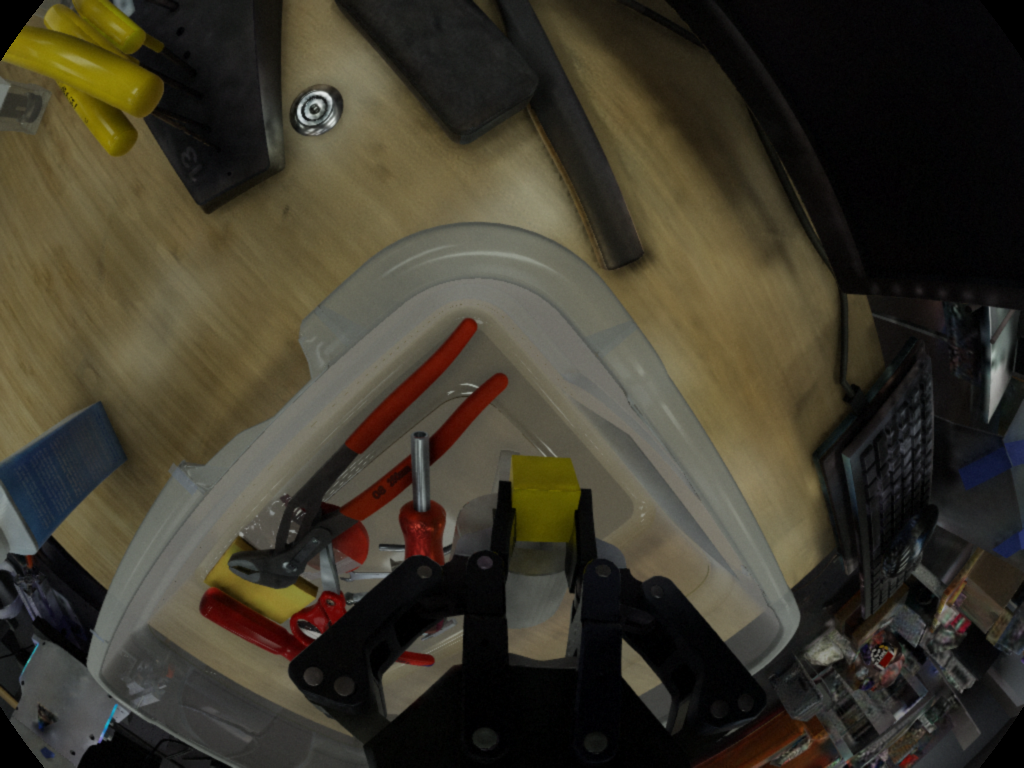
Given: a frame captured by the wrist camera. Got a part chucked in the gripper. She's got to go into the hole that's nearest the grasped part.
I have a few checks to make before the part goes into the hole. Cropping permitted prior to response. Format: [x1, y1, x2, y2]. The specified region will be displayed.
[460, 470, 640, 650]
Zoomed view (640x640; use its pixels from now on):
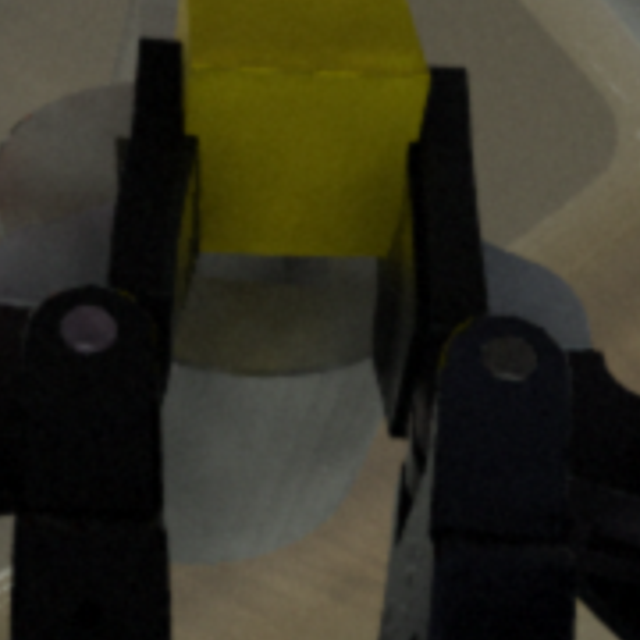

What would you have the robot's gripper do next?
Swing the part's back end 7° right and 2° away from the camera, pivoting on its leading end. Turn it 2° counterclockwise, as seen from its back end. Shift the part 5.6 mm left and 9.2 mm away from the camera. Then guide it straight in.

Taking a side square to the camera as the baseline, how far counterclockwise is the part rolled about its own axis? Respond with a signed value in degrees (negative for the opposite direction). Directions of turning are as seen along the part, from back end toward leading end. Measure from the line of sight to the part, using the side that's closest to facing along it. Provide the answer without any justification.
10

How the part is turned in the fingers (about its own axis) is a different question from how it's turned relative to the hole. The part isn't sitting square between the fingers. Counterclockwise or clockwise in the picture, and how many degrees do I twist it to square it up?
Clockwise, 5°

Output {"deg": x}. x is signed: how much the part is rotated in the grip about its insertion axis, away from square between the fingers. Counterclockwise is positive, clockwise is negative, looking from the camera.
{"deg": 5}

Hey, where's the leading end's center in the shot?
[274, 186]

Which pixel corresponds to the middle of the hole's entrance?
[219, 210]

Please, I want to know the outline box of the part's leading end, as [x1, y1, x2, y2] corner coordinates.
[166, 119, 394, 259]

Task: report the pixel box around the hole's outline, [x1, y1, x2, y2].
[115, 136, 332, 289]

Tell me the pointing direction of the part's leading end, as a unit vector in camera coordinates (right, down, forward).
[-0.09, 0.94, 0.33]

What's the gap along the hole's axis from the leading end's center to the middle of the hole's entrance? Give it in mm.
12.7 mm

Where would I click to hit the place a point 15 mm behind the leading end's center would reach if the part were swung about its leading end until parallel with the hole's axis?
[306, 84]

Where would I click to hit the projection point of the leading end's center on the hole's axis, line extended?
[242, 132]

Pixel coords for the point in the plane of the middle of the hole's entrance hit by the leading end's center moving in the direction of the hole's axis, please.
[249, 265]
